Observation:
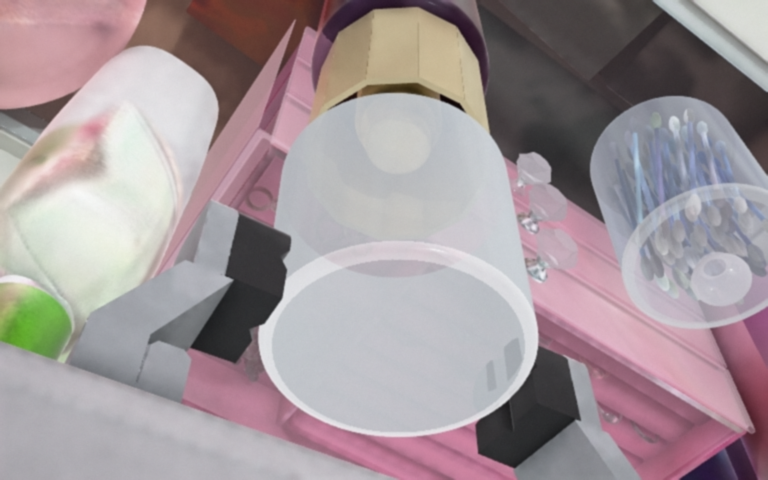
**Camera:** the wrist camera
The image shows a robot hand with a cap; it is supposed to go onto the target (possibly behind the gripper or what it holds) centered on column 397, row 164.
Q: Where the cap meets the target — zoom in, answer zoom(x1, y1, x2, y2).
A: zoom(200, 0, 620, 420)
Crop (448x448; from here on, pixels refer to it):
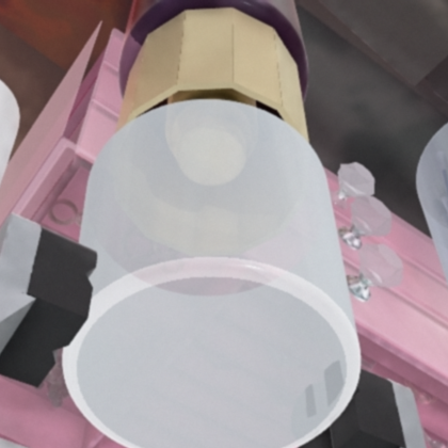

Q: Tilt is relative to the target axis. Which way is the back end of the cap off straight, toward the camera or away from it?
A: Away from the camera, by 5°.

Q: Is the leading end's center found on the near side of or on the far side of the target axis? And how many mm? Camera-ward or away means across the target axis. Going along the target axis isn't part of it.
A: 0.4 mm to the far side

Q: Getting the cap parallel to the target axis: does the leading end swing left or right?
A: right
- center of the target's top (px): (210,175)
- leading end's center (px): (207,205)
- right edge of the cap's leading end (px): (328,208)
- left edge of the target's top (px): (109,171)
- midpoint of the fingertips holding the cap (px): (202,324)
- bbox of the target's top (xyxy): [109, 81, 310, 257]
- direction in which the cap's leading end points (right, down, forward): [0.01, -0.64, 0.77]

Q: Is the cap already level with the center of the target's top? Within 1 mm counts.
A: no
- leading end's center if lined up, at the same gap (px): (209,203)
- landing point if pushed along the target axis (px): (208,176)
